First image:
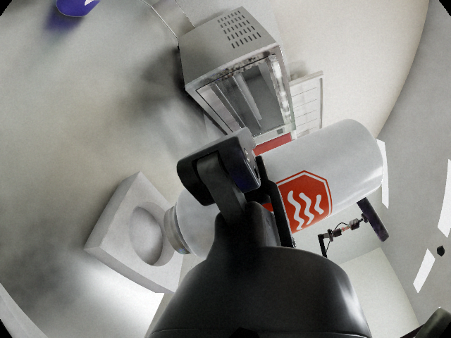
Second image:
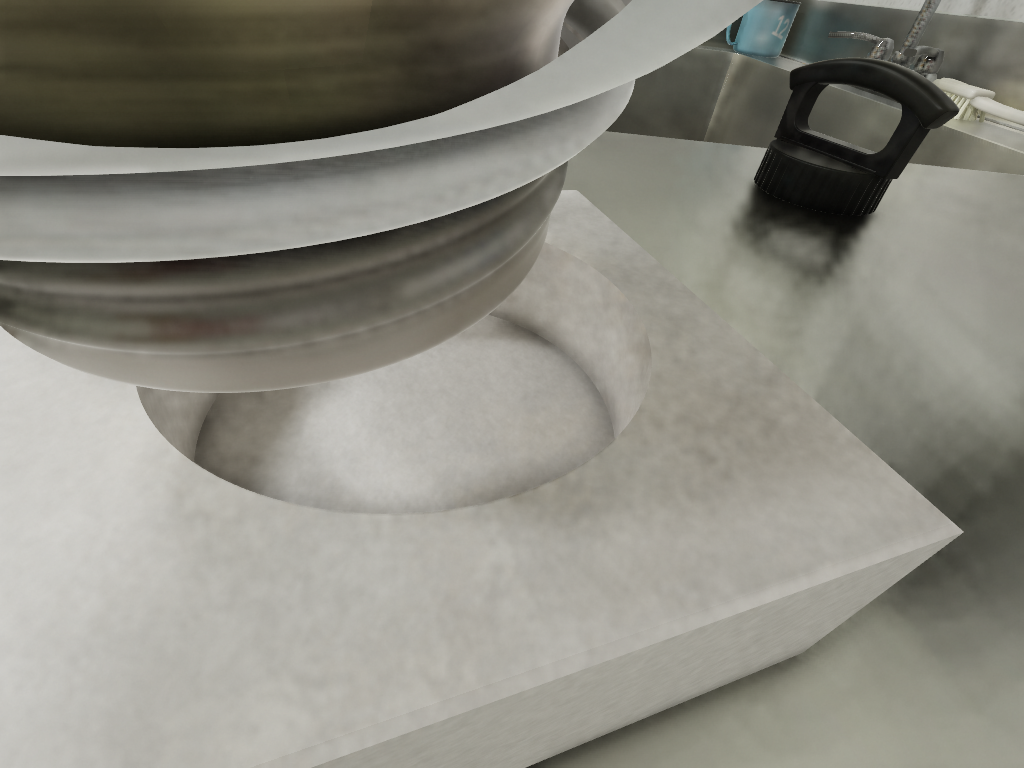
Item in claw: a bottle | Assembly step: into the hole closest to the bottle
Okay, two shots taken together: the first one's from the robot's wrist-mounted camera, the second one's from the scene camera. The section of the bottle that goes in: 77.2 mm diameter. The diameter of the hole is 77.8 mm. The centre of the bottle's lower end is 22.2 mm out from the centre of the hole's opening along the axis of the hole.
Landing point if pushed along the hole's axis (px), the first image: [164, 234]
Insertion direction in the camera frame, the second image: [-0.10, 0.75, 0.66]
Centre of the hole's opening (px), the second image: [417, 310]
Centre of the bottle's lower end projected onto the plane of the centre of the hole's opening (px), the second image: [328, 351]
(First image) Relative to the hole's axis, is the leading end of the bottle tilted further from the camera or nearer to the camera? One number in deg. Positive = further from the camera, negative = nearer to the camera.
-10
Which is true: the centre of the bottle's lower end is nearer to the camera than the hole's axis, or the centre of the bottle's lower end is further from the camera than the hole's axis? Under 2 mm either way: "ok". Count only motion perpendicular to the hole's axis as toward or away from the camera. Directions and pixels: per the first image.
Further
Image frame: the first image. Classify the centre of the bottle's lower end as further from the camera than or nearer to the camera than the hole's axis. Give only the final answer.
Further
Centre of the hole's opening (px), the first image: [154, 233]
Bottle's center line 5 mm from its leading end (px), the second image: [286, 151]
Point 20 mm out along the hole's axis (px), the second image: [413, 187]
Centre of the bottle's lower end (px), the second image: [299, 195]
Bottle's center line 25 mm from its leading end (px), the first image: [196, 225]
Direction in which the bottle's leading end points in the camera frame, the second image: [-0.09, 0.62, 0.78]
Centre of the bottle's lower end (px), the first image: [177, 231]
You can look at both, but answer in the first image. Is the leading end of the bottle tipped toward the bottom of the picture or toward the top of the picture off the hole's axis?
Down
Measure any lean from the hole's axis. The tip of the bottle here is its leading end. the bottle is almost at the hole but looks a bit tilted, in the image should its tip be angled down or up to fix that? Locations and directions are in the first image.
its tip should be angled up.
